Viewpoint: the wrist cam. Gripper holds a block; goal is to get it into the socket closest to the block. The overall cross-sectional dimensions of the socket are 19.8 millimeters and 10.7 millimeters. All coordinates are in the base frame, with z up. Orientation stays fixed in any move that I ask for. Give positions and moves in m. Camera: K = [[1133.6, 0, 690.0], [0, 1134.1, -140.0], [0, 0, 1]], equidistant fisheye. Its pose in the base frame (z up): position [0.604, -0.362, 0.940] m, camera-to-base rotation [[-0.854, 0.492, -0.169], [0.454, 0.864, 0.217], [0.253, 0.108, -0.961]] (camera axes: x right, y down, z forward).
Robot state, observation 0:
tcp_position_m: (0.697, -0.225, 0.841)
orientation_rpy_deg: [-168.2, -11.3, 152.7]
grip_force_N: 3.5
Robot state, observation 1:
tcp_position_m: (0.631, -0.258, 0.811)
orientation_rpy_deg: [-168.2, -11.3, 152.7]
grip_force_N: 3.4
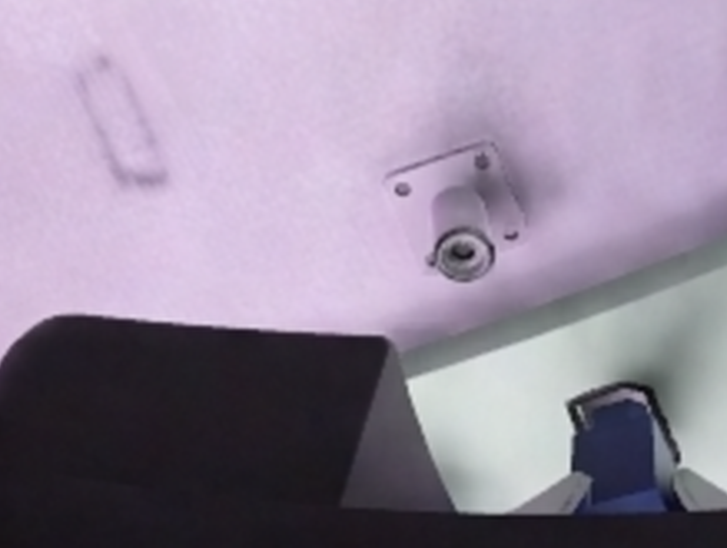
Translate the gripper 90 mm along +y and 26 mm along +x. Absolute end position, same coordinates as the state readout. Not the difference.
(0.657, -0.168, 0.811)
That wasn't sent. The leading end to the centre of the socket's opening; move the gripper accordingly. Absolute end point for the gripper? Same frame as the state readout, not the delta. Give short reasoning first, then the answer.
Now at (0.631, -0.258, 0.811)
Move by (0.002, 0.003, -0.005)
x: 0.631 + 0.002 = 0.633
y: -0.258 + 0.003 = -0.255
z: 0.811 - 0.005 = 0.806
=> (0.633, -0.255, 0.806)
